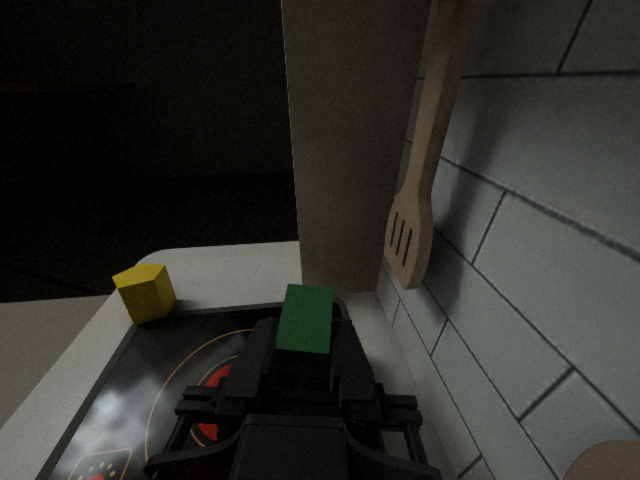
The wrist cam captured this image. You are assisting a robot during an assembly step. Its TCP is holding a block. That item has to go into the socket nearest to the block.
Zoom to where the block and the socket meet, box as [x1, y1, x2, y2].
[210, 290, 390, 470]
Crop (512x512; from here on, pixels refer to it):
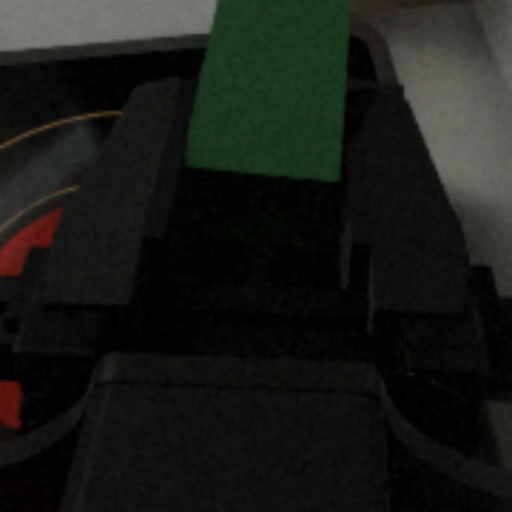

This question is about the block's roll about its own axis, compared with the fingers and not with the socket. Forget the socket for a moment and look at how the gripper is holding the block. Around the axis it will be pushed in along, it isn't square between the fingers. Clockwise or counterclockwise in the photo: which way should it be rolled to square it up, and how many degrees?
counterclockwise, 4 degrees

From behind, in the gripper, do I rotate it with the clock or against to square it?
against

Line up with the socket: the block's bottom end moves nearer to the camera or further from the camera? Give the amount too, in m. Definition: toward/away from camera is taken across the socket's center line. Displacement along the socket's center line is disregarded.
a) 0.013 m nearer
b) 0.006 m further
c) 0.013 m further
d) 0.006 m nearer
d

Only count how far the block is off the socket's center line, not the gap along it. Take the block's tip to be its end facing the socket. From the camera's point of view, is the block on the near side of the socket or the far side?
The far side.

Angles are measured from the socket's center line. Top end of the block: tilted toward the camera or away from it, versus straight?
Toward

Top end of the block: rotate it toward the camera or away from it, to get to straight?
Away

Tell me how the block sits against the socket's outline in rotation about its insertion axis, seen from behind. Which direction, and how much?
Counterclockwise, 3 degrees

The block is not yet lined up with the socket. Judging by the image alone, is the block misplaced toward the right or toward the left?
Toward the right

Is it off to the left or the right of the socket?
right

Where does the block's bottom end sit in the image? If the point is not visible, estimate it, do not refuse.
(279, 154)

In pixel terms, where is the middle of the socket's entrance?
(271, 191)

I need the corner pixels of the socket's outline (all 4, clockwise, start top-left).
(227, 106), (349, 121), (328, 300), (177, 276)

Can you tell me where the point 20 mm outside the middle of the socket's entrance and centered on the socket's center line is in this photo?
(268, 135)

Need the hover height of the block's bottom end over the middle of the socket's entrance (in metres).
0.005 m

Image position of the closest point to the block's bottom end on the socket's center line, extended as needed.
(271, 178)

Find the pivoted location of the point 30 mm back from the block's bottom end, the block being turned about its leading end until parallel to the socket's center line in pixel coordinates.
(276, 63)

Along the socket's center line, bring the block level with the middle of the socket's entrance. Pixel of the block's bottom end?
(279, 167)
